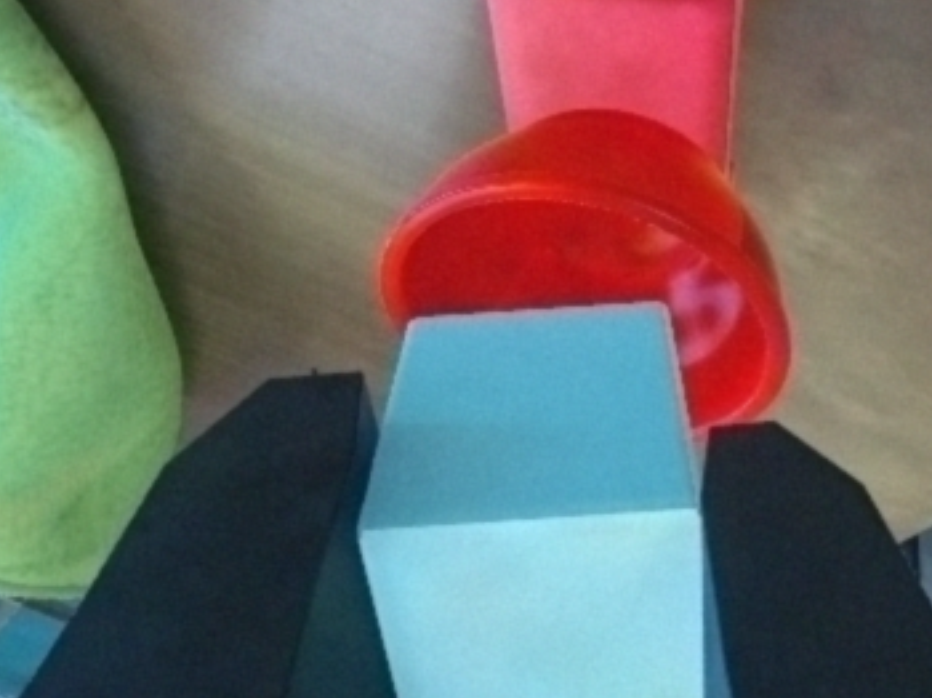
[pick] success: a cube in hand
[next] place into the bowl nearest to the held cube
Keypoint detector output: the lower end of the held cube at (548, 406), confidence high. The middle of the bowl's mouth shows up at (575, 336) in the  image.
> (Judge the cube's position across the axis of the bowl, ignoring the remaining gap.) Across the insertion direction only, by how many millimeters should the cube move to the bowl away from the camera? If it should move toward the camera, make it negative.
+7.9 mm
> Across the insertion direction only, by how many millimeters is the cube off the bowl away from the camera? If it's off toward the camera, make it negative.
-7.9 mm
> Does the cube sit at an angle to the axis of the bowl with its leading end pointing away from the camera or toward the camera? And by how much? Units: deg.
19° away
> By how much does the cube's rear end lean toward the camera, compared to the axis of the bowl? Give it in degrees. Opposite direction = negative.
19
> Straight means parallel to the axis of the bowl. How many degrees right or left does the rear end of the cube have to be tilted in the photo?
11° left.
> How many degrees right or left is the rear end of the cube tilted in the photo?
11° right.
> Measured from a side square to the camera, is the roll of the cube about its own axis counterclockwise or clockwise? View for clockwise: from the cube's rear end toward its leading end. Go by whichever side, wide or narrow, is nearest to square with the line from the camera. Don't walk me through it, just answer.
Counterclockwise
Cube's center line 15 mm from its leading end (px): (545, 541)
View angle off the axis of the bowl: 55°
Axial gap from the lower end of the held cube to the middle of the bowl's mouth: 13.8 mm
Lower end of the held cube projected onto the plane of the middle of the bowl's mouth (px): (581, 293)
